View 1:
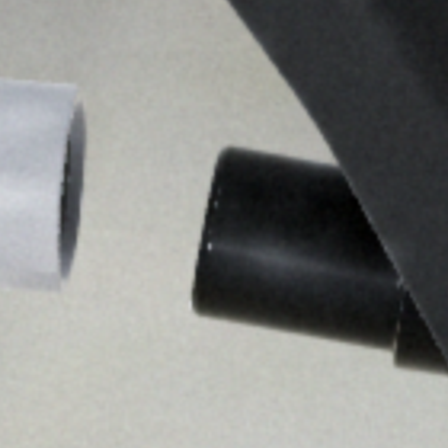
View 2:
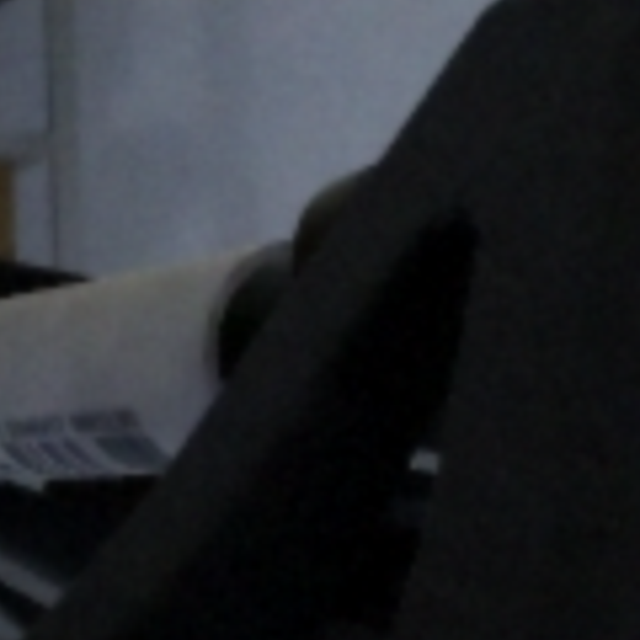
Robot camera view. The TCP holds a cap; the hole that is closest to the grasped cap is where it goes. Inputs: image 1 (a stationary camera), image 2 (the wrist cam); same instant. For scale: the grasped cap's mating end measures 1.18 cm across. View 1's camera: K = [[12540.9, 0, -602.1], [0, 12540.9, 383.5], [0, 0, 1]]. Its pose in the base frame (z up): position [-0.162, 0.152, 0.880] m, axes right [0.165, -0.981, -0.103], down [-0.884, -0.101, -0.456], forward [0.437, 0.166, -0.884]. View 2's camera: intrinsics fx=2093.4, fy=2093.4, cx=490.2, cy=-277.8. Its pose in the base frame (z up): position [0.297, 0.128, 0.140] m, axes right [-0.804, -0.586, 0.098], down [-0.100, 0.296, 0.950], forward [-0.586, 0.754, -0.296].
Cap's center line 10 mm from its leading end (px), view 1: (351, 255)
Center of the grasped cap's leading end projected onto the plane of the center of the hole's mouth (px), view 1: (76, 217)

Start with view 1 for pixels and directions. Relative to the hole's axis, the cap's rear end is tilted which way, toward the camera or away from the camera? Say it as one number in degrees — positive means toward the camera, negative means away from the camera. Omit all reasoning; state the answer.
-4.1

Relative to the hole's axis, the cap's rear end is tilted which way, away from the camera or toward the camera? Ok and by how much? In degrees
Away, 4.1 degrees
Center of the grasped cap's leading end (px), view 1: (204, 229)
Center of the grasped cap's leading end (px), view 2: (366, 271)
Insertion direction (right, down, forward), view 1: [-0.98, -0.09, 0.17]
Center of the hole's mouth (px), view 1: (72, 190)

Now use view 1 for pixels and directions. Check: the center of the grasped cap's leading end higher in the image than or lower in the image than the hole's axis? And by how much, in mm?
Lower, 2 mm

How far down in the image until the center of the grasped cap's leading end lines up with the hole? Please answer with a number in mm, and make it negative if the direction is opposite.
-2

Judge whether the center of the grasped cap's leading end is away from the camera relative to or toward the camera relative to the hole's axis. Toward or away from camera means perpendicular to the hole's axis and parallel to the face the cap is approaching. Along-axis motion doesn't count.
Away

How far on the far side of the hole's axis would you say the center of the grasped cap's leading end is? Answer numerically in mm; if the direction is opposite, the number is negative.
4
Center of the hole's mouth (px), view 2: (301, 351)

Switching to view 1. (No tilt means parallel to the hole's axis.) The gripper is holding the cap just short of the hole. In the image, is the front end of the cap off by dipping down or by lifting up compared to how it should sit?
up

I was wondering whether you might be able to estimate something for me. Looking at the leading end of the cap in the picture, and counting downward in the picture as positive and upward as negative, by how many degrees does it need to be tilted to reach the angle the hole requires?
+5.2°
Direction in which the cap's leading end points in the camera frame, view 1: [-0.98, -0.18, 0.09]
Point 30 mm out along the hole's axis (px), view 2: (588, 314)
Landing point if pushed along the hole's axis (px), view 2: (294, 284)
